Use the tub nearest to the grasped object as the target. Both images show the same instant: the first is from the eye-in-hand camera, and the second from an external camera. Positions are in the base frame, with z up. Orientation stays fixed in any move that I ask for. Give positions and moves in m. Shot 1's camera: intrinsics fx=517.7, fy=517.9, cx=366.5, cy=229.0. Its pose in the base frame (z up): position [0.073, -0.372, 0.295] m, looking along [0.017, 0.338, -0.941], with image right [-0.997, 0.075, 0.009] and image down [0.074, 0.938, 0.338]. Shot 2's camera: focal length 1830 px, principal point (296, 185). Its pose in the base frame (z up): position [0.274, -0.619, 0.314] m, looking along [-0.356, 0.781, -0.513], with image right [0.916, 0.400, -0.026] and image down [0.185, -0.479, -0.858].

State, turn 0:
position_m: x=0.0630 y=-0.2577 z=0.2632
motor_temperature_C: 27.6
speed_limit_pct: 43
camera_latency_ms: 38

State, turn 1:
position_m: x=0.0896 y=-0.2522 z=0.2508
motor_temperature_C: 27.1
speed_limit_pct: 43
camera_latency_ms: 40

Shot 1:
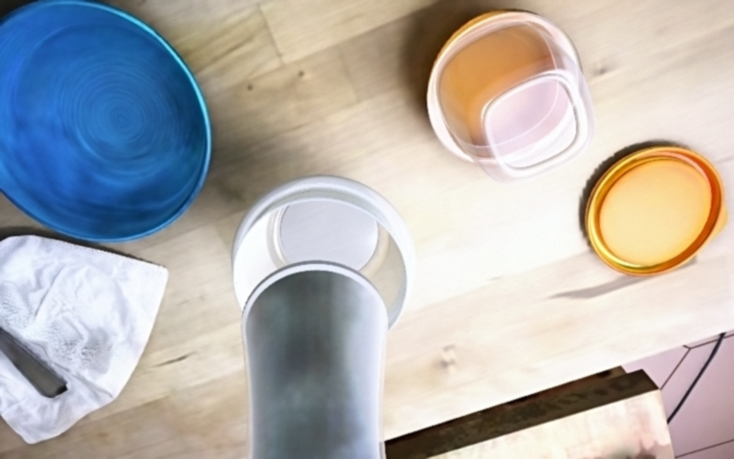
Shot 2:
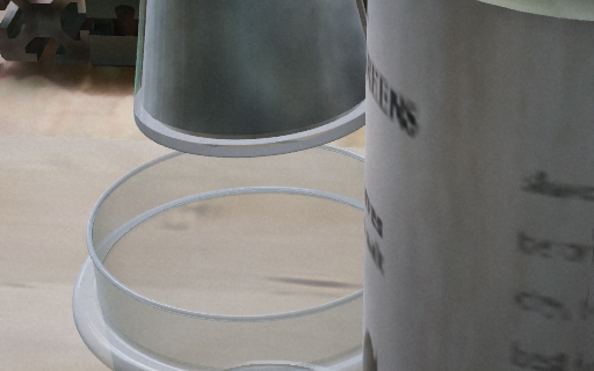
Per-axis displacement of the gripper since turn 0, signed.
x=0.0266 y=0.0055 z=-0.0124

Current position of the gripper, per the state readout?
x=0.0896 y=-0.2522 z=0.2508

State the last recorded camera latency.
40 ms

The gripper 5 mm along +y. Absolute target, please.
x=0.0896 y=-0.2472 z=0.2508
